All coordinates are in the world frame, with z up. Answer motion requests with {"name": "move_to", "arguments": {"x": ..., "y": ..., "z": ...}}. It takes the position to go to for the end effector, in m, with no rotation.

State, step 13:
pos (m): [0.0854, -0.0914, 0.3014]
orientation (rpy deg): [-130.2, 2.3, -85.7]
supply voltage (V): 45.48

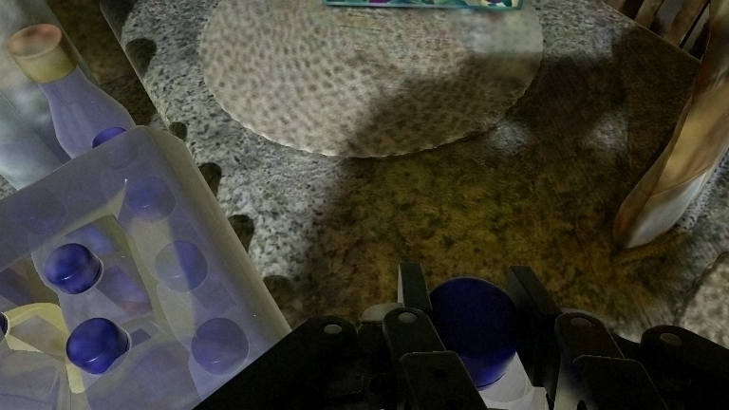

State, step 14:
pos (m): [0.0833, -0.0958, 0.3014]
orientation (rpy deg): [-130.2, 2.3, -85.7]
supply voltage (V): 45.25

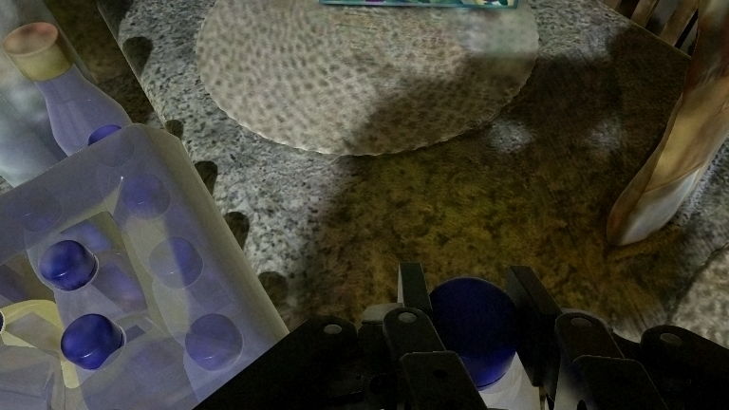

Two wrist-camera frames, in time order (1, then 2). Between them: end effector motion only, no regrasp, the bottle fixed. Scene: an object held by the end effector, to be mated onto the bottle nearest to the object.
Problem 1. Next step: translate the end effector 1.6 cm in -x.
{"name": "move_to", "arguments": {"x": 0.0673, "y": -0.0958, "z": 0.3014}}
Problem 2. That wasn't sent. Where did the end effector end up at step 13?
[0.0854, -0.0914, 0.3014]
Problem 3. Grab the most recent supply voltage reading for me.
45.25 V
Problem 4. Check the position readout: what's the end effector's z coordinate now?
0.3014
